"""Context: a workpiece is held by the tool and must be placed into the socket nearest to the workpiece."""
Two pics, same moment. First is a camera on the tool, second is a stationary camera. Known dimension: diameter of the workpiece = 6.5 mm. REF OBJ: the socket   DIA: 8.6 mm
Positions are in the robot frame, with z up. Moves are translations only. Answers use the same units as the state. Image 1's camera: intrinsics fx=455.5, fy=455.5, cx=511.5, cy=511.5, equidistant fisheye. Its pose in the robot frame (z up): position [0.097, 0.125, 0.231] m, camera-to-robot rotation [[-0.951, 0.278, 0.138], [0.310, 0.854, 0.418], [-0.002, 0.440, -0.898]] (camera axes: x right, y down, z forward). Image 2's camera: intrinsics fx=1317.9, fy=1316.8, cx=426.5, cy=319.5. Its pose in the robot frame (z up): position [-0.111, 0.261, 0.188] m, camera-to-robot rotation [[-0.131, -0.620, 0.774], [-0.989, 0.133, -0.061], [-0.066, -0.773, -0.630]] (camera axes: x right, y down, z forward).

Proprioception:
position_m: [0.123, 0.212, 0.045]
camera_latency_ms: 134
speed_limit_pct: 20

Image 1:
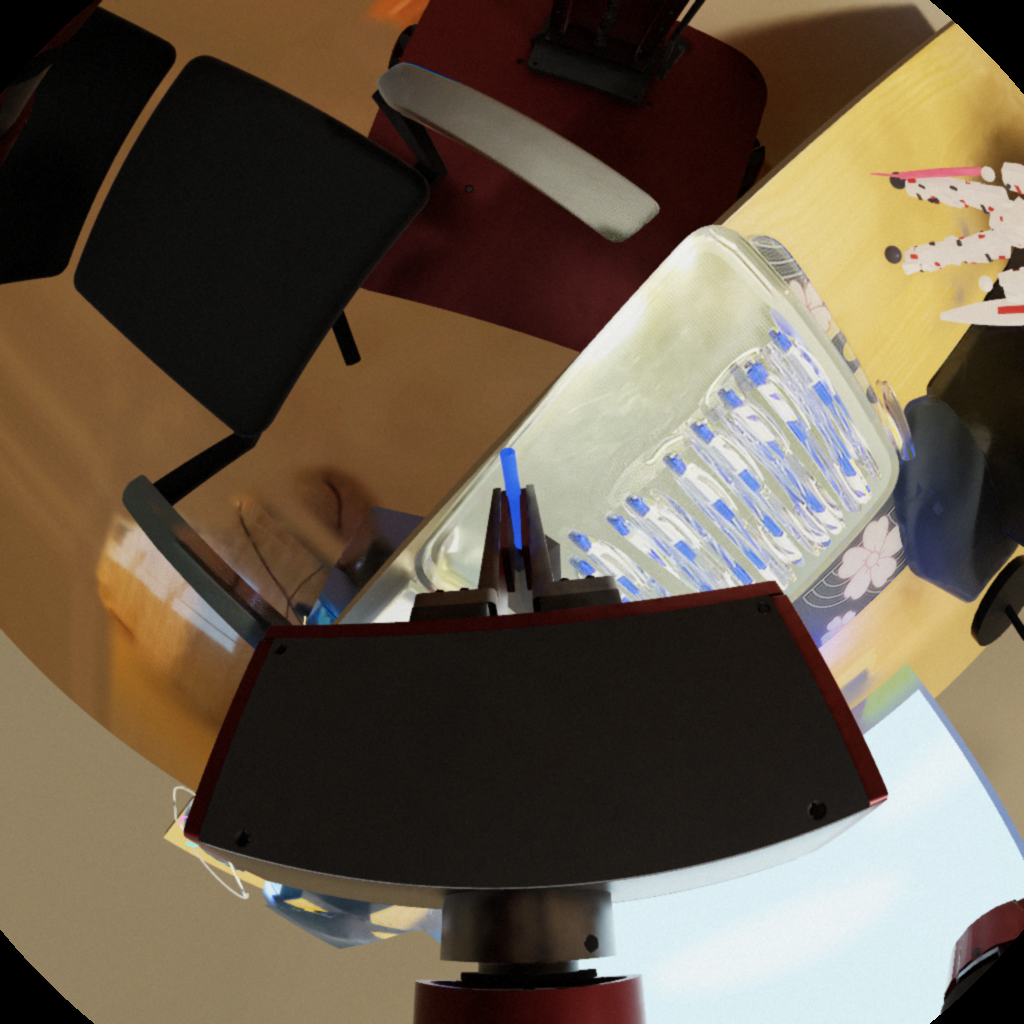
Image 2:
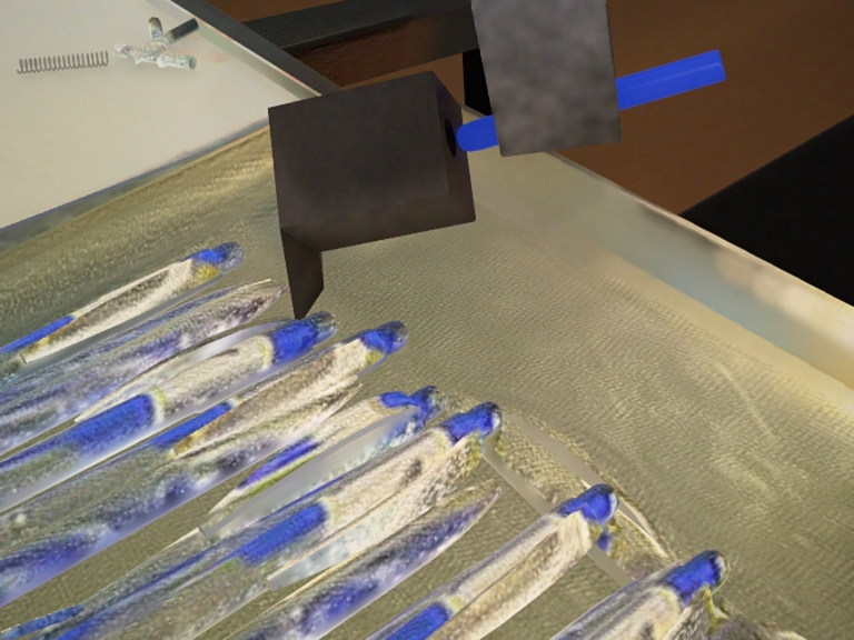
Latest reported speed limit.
20%
